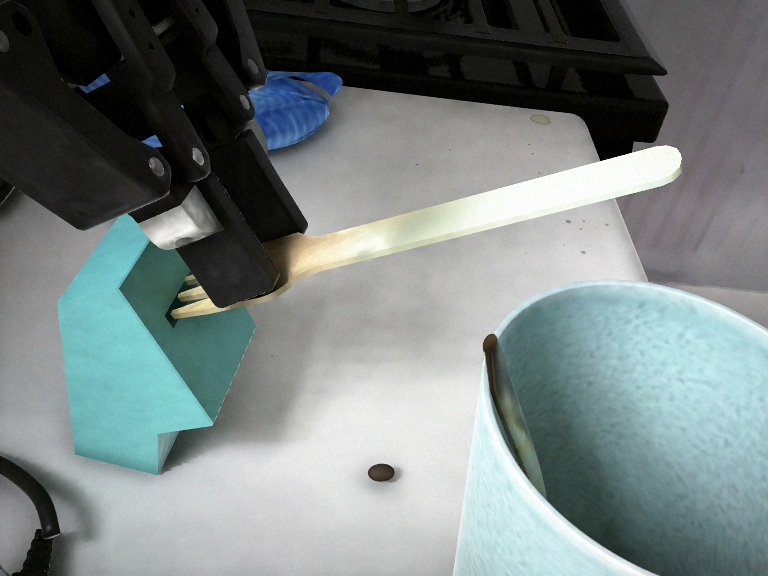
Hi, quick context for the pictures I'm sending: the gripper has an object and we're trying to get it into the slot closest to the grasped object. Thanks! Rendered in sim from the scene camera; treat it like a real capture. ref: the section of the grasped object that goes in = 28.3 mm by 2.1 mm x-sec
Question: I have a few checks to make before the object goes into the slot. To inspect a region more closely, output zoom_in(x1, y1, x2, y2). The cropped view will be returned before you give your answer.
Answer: zoom_in(30, 90, 480, 540)
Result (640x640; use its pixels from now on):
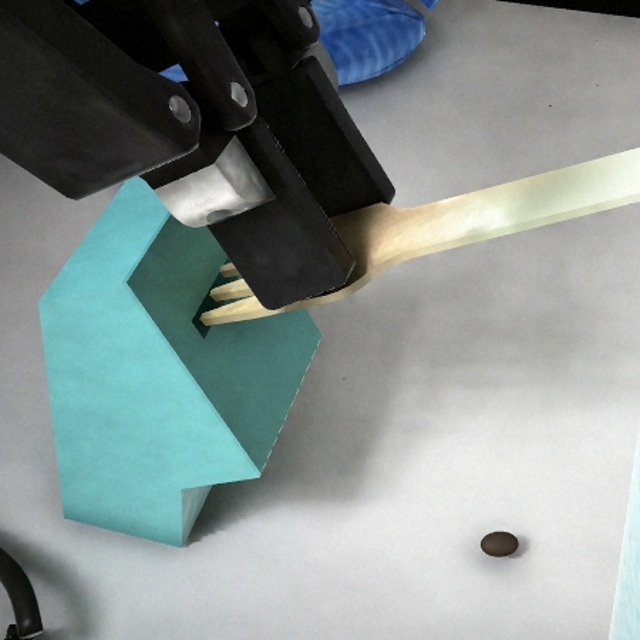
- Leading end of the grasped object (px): (217, 283)
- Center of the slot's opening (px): (222, 285)
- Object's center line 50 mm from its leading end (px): (406, 234)
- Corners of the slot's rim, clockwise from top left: (240, 234), (251, 252), (203, 339), (191, 321)
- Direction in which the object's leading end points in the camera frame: [-0.90, 0.21, 0.39]

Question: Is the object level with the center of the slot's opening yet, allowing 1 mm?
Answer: Yes
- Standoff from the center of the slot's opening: 0.3 mm
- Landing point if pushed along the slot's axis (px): (216, 283)

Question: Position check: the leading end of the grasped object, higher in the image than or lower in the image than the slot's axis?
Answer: Higher

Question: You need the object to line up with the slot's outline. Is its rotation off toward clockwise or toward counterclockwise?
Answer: It's off toward counterclockwise.

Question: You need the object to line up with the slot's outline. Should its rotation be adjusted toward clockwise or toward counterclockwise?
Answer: It should be adjusted toward clockwise.

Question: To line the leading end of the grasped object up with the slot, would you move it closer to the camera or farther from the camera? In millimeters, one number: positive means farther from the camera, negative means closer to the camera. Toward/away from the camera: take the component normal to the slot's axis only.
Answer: 2.2

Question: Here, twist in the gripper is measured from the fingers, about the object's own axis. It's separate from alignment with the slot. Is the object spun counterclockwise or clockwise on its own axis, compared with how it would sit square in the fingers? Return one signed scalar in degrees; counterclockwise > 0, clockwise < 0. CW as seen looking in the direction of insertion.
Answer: 12

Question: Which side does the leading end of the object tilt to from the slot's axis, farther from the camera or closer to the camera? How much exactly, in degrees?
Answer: Farther, 1 deg
